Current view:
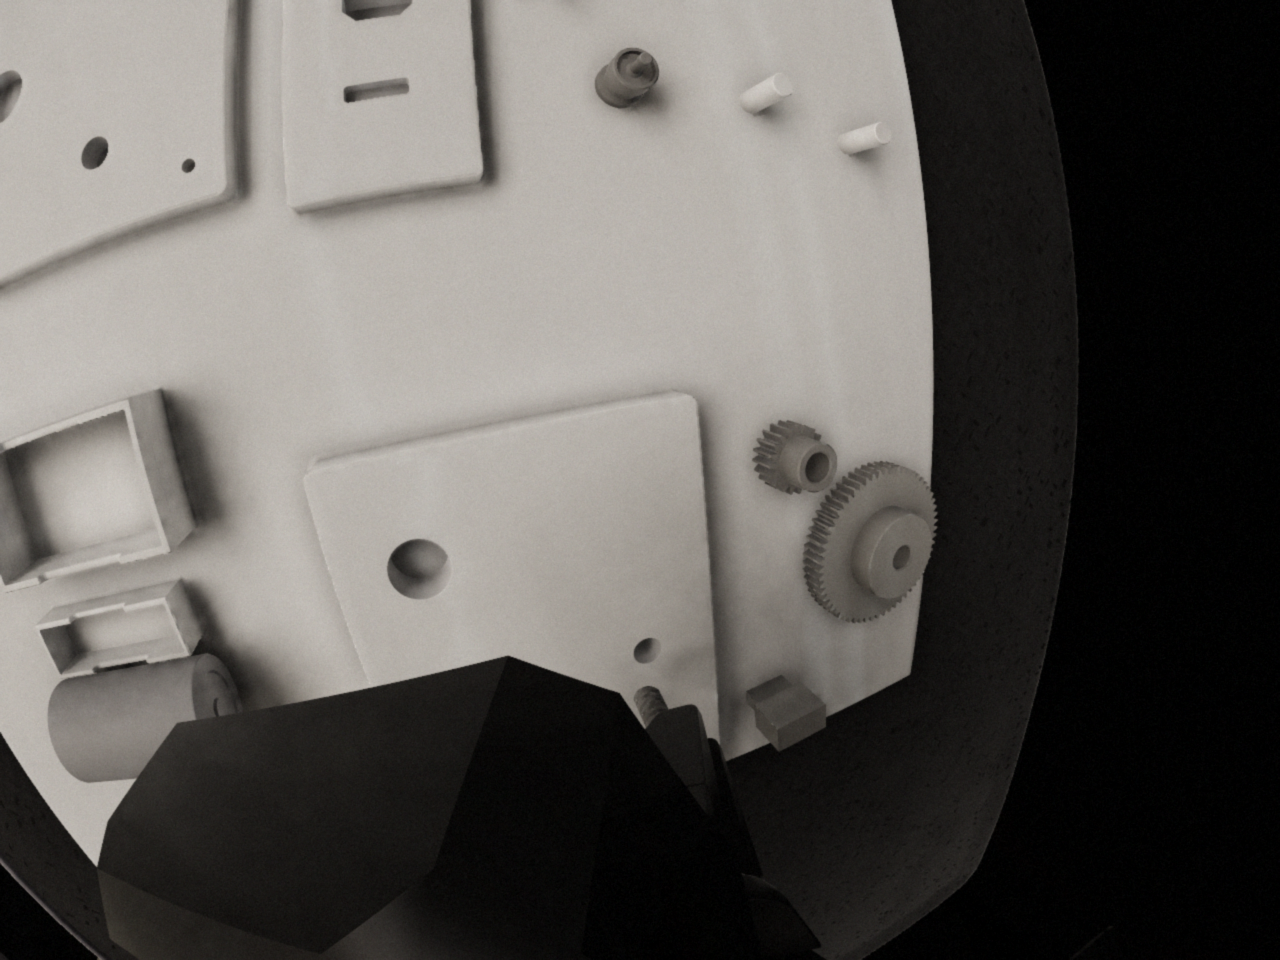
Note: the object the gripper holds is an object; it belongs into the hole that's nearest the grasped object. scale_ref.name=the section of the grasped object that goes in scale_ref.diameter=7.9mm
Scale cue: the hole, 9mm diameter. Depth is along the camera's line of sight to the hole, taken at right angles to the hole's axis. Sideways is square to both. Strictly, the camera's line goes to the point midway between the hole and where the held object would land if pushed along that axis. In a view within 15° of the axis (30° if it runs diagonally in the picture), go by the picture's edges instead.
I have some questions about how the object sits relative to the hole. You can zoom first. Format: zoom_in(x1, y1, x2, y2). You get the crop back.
zoom_in(580, 600, 720, 740)
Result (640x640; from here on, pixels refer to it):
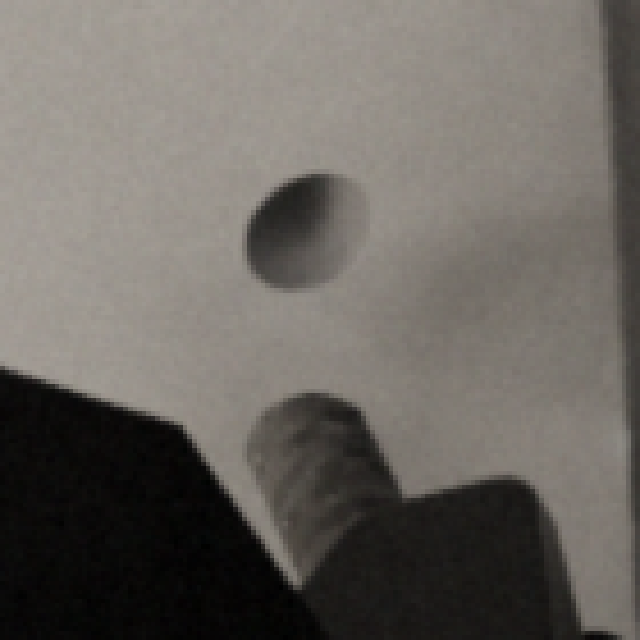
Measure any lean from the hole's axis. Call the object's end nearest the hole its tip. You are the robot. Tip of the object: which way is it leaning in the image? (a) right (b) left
a
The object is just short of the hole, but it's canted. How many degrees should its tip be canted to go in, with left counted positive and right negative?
+5.9°
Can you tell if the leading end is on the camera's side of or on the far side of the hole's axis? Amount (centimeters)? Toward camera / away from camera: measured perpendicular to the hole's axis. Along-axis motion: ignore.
0.37 cm to the far side
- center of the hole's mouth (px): (310, 233)
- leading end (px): (305, 438)
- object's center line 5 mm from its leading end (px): (327, 485)
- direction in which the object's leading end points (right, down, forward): [-0.27, -0.29, 0.92]
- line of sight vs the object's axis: 41.5°
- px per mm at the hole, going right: 14.9
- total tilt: 6.0°
